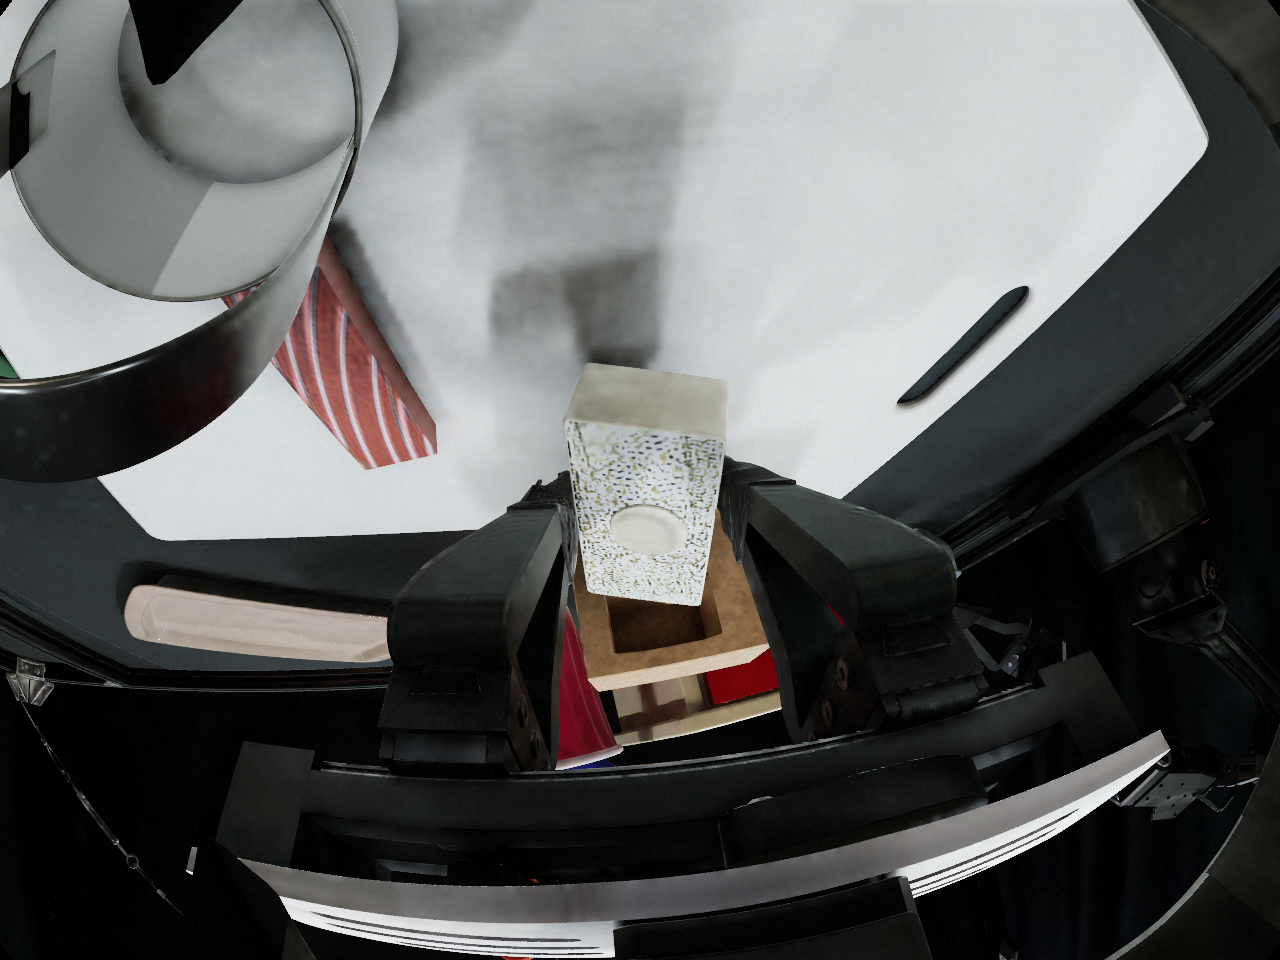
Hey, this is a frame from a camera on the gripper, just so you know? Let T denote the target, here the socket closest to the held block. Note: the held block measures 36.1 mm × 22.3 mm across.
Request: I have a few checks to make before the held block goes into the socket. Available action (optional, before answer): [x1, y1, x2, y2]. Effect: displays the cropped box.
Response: [430, 370, 900, 840]
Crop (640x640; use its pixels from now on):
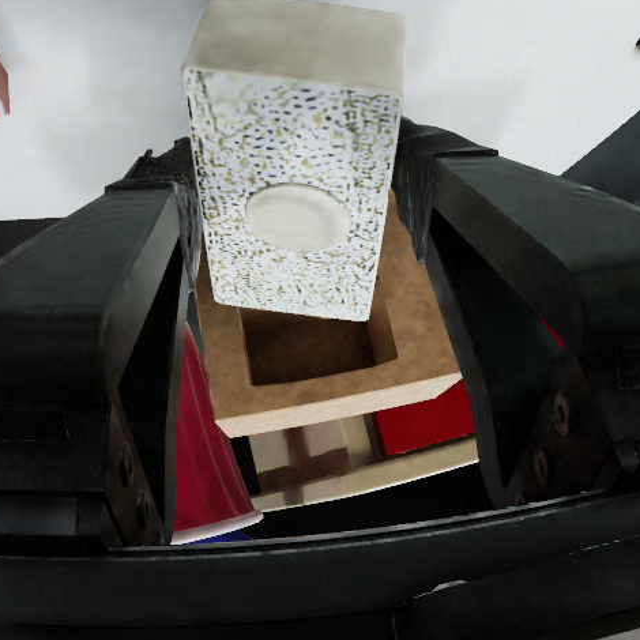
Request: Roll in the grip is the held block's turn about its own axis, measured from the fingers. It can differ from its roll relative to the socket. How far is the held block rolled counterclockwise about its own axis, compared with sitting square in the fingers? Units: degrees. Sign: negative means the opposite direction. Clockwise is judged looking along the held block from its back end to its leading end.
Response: -14
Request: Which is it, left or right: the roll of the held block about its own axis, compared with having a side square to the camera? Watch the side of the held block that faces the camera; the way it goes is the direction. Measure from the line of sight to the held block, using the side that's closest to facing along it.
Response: left
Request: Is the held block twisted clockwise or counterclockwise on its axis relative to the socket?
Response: clockwise
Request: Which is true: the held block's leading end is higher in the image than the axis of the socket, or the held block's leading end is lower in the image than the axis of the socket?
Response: higher
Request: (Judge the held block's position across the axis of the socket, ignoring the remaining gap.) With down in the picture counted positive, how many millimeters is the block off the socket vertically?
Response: -11.2 mm
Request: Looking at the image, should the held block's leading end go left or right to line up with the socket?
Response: right
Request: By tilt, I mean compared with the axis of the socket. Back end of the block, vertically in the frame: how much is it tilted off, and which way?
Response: 16°, up
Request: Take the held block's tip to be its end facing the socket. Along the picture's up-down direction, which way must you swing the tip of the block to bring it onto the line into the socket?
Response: Upward
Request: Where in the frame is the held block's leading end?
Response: (297, 275)
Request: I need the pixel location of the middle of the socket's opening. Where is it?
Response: (316, 331)
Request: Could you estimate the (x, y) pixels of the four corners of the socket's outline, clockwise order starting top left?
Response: (235, 300), (378, 274), (399, 361), (251, 389)
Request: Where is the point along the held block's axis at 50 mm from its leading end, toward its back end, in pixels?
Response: (298, 128)
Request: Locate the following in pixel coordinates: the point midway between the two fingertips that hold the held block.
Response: (291, 138)
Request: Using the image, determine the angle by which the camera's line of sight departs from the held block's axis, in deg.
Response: 33°
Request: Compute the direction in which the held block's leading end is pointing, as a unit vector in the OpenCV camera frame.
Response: [0.01, 0.68, 0.73]
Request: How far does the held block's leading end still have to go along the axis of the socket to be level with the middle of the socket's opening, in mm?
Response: Hard to tell from nearly end-on: roughly 9 to 28 mm. A side view would help.
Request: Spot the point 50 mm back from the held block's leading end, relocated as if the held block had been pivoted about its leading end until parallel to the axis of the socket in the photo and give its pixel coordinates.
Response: (300, 191)
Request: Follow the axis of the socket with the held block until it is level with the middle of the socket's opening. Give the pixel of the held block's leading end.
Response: (296, 288)
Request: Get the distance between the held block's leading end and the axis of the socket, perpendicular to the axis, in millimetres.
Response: 12.3 mm
